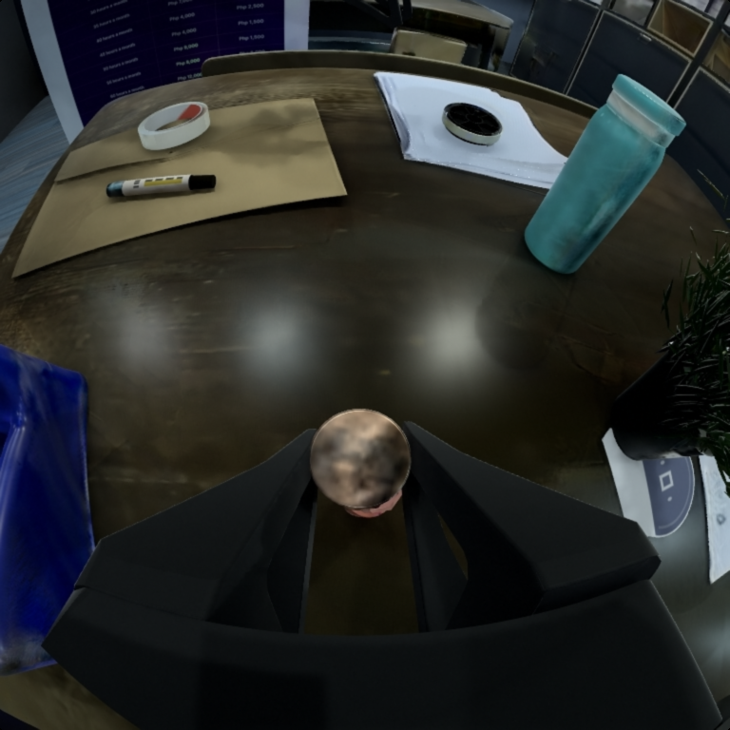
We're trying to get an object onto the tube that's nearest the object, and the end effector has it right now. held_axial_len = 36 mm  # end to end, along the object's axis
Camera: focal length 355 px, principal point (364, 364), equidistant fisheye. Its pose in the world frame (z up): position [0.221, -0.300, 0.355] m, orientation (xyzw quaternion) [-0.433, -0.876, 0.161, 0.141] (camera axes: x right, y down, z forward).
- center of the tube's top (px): (378, 488)
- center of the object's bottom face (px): (359, 473)
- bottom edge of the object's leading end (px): (359, 510)
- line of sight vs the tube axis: 9.1°
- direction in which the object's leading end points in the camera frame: [-0.02, 0.41, 0.91]
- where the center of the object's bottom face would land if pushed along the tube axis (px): (353, 480)
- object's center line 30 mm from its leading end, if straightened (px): (369, 461)

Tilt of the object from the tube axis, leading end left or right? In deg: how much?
right, 5.0°

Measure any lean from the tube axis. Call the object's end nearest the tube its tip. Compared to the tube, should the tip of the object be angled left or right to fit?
Left.

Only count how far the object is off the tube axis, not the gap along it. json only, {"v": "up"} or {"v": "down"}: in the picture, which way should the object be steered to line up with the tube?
{"v": "down"}

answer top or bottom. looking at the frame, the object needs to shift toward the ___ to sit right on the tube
bottom

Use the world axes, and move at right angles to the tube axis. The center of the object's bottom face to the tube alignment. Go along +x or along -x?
-x

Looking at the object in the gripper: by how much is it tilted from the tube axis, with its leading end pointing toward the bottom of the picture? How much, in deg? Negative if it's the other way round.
0.2

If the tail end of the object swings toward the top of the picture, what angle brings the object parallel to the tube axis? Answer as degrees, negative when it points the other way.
-0.2

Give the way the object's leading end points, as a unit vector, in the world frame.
[-0.05, 0.07, -1.00]

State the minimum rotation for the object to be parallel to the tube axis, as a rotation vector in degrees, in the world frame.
[-4, -3, 0]
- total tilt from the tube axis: 5.0°
